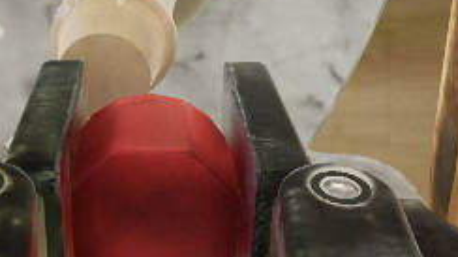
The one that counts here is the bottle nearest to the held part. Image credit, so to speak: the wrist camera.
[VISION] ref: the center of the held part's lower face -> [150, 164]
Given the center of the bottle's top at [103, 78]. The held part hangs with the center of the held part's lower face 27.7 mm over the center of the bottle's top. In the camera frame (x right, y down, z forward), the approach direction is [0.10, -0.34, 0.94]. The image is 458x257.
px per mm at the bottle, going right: 5.4
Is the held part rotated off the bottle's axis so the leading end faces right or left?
left
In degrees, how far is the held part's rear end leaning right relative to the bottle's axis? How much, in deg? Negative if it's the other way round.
+4
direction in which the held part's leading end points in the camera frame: [0.04, -0.38, 0.92]
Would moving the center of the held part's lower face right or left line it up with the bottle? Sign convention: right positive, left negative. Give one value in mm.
-10
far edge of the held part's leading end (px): [138, 229]
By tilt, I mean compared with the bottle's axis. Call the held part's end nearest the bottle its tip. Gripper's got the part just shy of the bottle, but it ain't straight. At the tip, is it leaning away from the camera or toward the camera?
Toward
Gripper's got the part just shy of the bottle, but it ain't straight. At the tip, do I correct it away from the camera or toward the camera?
Away
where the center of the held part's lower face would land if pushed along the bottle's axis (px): [156, 88]
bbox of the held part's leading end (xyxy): [71, 93, 230, 230]
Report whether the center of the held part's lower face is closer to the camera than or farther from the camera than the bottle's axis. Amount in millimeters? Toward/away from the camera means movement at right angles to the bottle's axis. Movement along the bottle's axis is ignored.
0 mm
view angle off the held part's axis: 33°
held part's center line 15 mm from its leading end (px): [151, 226]
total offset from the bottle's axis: 10 mm
